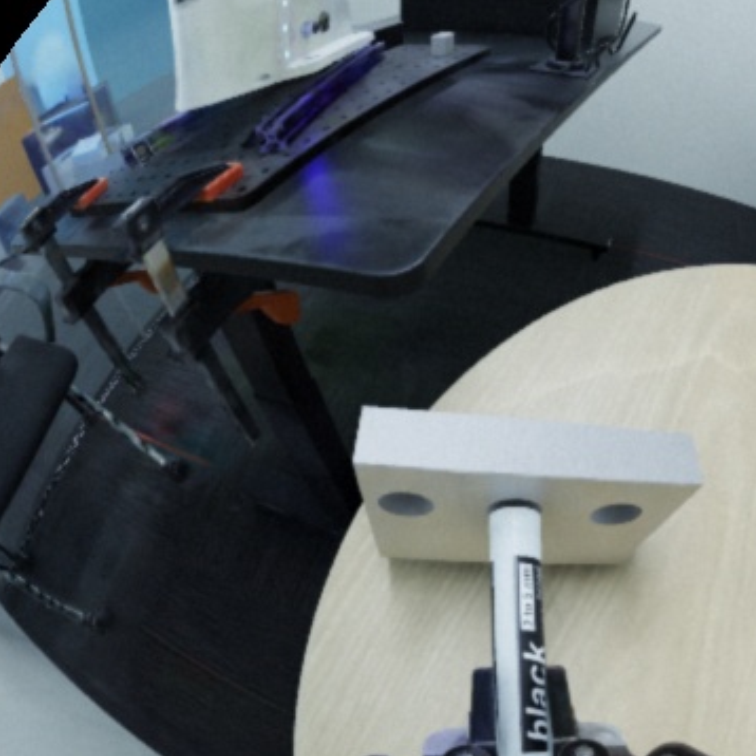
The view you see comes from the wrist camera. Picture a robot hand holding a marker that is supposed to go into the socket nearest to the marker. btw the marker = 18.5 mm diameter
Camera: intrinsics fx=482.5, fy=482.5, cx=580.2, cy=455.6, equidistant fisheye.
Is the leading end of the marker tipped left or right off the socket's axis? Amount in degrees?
1° right
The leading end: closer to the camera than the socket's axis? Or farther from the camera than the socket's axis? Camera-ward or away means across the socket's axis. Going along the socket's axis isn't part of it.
Closer
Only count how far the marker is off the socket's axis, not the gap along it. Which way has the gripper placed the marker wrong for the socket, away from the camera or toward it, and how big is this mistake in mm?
Toward the camera, 3.0 mm.
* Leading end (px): [514, 516]
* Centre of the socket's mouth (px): [514, 511]
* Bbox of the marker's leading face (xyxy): [489, 505, 540, 526]
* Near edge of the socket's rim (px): [513, 498]
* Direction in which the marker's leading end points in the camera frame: [-0.07, -0.86, 0.51]
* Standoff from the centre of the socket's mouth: 3.6 mm
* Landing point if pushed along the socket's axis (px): [514, 507]
